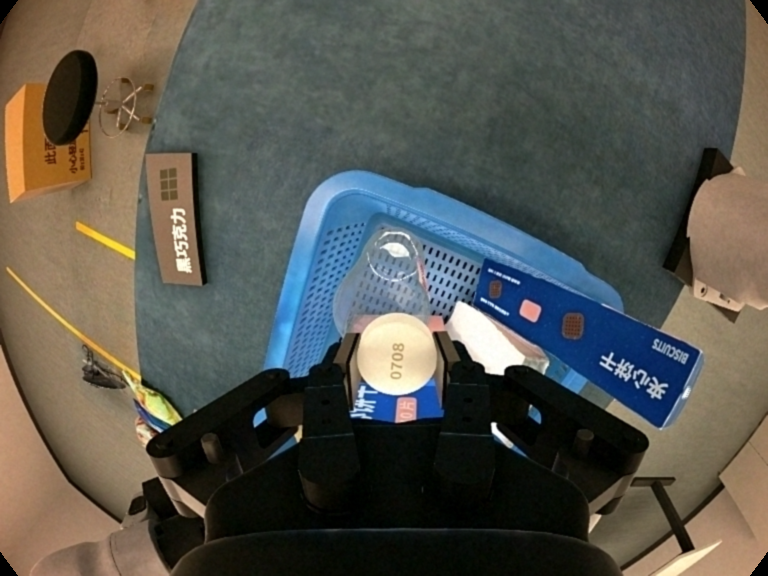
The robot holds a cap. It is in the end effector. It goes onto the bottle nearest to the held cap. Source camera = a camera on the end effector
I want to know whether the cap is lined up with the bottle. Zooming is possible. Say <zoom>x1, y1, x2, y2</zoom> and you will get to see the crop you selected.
<zoom>290, 250, 480, 440</zoom>
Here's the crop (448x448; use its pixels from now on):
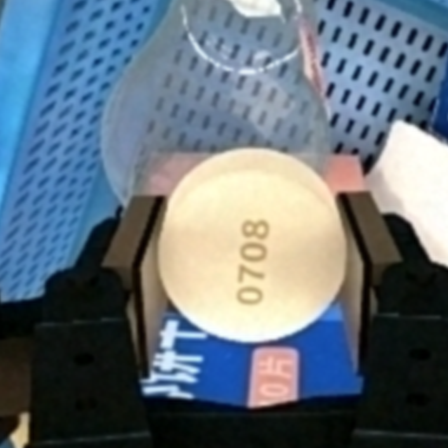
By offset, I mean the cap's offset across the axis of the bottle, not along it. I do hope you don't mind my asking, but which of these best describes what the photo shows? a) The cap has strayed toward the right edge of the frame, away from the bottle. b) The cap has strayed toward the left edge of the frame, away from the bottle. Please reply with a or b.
a
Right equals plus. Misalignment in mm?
11.7 mm
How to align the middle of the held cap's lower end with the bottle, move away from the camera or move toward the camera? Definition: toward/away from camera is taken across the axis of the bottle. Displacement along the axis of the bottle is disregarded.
away
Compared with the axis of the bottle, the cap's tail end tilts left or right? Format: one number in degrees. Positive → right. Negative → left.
3
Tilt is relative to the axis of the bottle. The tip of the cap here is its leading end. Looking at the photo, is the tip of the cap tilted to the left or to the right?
To the left.
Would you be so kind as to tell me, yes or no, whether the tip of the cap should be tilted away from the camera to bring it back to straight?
No
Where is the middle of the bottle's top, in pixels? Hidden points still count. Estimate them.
[198, 213]
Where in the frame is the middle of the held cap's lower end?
[251, 228]
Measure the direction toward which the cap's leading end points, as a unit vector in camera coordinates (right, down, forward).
[0.03, -0.23, 0.97]
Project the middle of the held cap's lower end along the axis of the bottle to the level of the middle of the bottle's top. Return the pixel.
[253, 215]
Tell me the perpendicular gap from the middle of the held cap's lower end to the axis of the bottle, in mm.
11.9 mm
